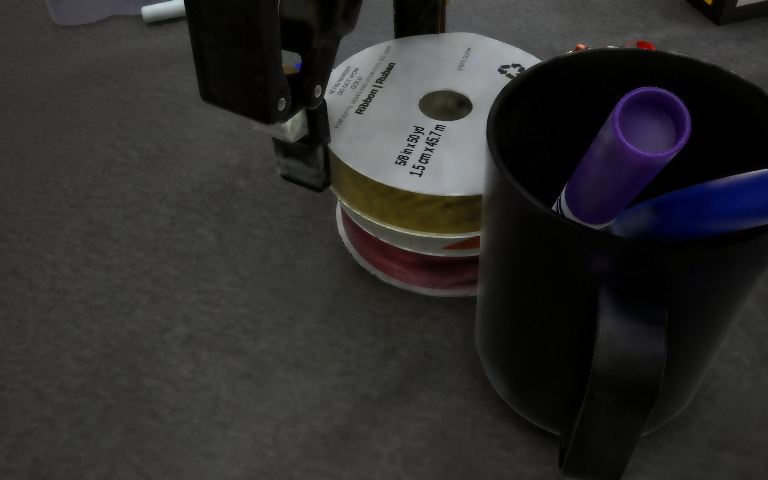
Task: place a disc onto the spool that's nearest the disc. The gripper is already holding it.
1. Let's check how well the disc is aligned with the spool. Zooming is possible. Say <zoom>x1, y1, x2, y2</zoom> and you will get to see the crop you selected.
<zoom>200, 0, 650, 450</zoom>
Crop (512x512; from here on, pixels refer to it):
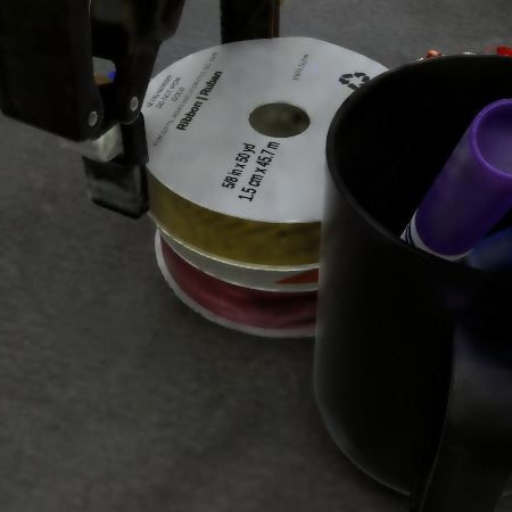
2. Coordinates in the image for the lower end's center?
(275, 168)
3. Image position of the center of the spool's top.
(284, 188)
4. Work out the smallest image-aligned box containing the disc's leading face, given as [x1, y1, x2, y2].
[133, 86, 418, 271]
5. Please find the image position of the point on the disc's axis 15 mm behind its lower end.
(277, 134)
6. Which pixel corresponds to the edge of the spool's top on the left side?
(149, 186)
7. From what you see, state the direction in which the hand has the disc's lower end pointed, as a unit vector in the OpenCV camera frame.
[0.00, 0.68, 0.73]
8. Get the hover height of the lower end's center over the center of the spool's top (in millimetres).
13.2
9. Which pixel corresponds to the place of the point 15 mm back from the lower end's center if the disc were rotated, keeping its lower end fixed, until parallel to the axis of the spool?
(276, 134)
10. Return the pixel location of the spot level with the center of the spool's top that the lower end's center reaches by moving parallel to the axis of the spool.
(274, 196)
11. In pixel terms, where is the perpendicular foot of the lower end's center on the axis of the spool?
(285, 160)
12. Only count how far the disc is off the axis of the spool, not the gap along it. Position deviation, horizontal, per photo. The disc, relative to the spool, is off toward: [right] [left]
Left
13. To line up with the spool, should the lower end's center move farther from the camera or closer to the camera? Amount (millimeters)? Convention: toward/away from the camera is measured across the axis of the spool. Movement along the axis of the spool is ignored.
4.6 mm farther
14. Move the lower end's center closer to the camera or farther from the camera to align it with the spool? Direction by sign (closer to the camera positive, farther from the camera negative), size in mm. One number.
-4.6
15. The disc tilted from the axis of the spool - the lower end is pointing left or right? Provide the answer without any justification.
left
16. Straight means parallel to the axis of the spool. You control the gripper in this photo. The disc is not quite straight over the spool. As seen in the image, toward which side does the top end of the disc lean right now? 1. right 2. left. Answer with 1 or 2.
1
